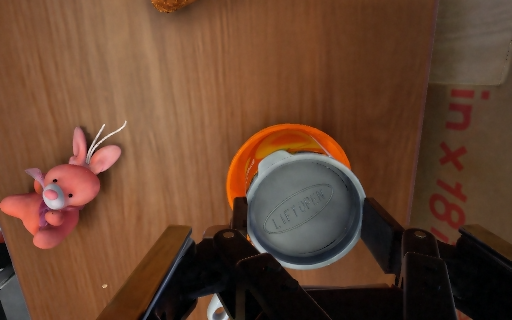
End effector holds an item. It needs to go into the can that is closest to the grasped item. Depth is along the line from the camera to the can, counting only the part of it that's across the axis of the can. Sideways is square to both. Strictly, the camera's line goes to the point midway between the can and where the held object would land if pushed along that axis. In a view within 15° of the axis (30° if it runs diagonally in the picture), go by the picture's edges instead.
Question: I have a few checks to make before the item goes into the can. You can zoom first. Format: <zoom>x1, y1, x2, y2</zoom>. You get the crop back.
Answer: <zoom>200, 80, 400, 280</zoom>
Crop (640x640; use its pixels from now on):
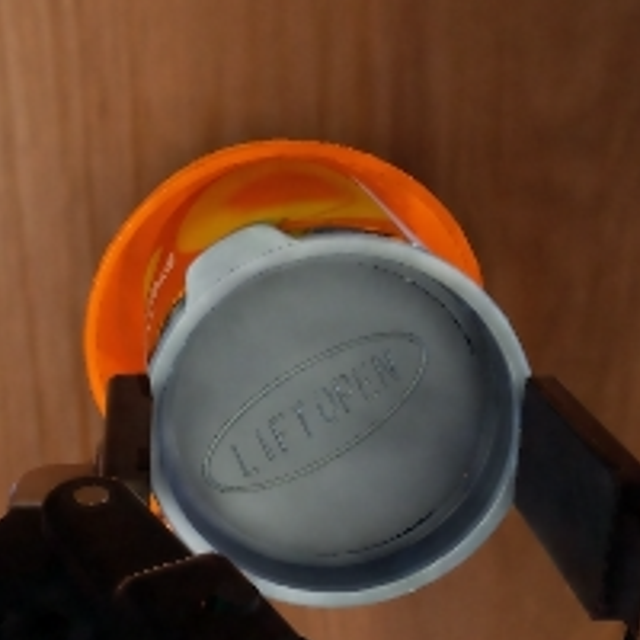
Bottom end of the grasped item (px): (327, 410)
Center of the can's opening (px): (315, 383)
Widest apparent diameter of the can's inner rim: 329 px
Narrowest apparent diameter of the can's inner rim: 293 px
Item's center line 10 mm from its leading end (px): (338, 432)
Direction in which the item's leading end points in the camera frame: [-0.03, -0.20, 0.98]
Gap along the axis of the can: 12.2 mm
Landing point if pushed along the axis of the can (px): (315, 380)
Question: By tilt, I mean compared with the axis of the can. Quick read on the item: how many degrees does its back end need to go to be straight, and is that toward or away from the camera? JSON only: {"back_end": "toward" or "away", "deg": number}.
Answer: {"back_end": "away", "deg": 5.7}
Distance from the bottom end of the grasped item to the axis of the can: 0.5 mm
